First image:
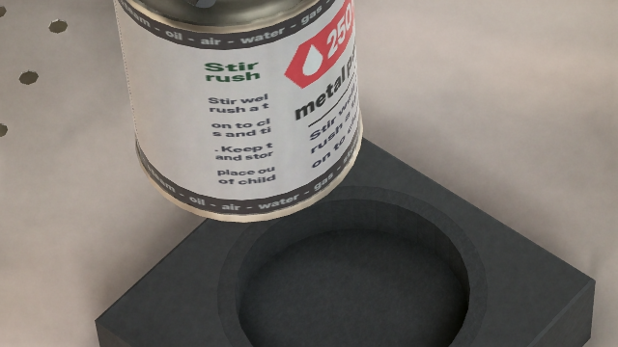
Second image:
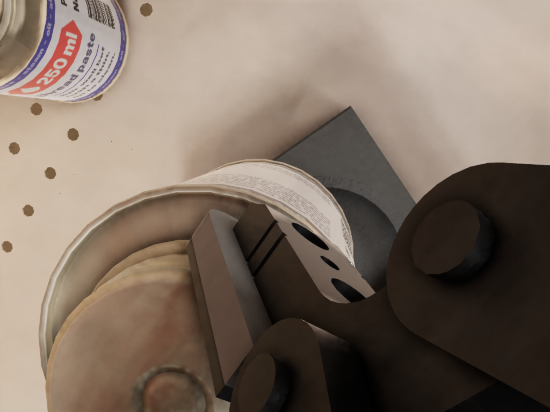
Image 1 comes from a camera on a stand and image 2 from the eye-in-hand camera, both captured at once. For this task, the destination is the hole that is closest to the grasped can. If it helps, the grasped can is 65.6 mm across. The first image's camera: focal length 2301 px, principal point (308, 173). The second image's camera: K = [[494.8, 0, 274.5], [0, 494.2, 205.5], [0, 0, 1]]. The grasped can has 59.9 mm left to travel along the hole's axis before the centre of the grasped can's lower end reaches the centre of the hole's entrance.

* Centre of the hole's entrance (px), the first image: (352, 290)
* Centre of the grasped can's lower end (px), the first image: (248, 133)
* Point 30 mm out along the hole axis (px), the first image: (349, 229)
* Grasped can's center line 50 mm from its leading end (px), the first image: (235, 14)
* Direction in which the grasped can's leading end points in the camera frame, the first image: [0.05, 0.64, 0.77]
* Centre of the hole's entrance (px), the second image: (325, 262)
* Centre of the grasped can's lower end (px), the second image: (258, 252)
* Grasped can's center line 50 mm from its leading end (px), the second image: (230, 301)
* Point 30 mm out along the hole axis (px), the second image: (325, 282)
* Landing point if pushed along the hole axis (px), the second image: (275, 221)
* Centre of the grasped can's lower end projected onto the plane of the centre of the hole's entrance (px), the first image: (261, 259)
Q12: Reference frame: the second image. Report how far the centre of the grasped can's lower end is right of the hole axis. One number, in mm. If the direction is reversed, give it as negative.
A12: -23.7
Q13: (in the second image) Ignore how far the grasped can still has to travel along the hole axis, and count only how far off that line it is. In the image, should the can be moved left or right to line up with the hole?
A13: Right
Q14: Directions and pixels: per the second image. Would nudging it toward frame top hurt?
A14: Yes
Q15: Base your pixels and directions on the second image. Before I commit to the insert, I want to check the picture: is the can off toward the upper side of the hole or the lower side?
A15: It's off toward the upper side in the picture.
